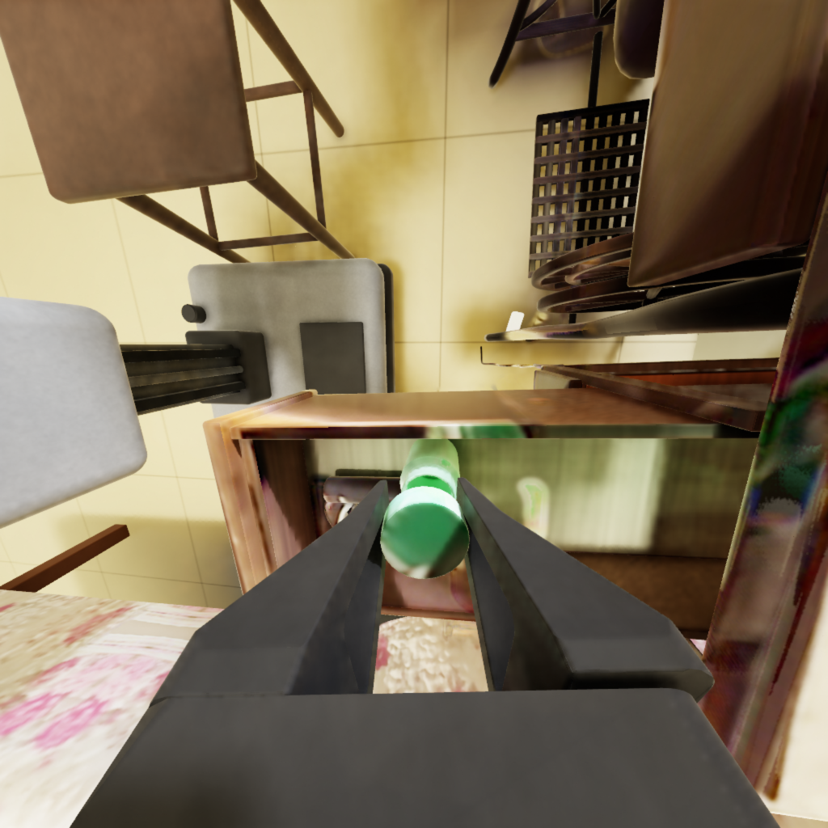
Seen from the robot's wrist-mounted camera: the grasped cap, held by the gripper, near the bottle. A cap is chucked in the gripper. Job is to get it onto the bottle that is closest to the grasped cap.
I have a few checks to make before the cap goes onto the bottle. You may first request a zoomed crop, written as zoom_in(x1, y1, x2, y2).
zoom_in(330, 420, 510, 600)
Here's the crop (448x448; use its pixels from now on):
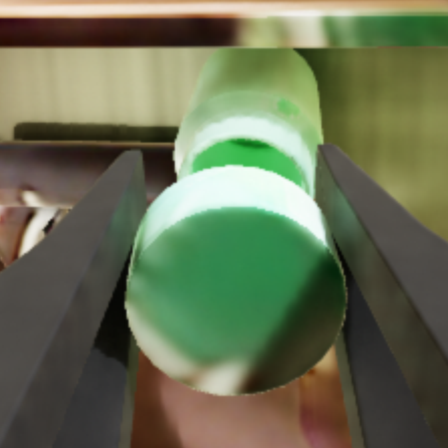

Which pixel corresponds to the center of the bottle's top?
[243, 195]

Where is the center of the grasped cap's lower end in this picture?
[233, 254]

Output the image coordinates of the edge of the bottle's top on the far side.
[236, 256]

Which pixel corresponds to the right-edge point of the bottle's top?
[313, 206]

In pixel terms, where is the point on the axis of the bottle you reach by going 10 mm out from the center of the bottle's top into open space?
[239, 228]

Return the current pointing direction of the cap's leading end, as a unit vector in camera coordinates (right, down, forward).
[0.00, -0.23, 0.97]

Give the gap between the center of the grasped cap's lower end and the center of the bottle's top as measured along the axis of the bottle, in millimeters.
21.4

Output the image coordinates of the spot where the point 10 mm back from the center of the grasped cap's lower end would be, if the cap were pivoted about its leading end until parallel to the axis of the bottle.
[227, 301]

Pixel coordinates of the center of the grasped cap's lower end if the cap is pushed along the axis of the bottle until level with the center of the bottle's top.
[243, 179]

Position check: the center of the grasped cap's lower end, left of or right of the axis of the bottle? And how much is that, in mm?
0.5 mm left

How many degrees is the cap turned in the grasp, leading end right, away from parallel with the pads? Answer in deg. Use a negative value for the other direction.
0

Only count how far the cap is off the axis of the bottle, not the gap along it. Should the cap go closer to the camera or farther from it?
Farther

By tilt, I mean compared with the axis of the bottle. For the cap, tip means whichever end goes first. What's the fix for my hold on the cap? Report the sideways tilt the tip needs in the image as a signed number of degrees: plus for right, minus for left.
7°

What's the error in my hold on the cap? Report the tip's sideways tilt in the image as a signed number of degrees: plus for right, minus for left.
-7°
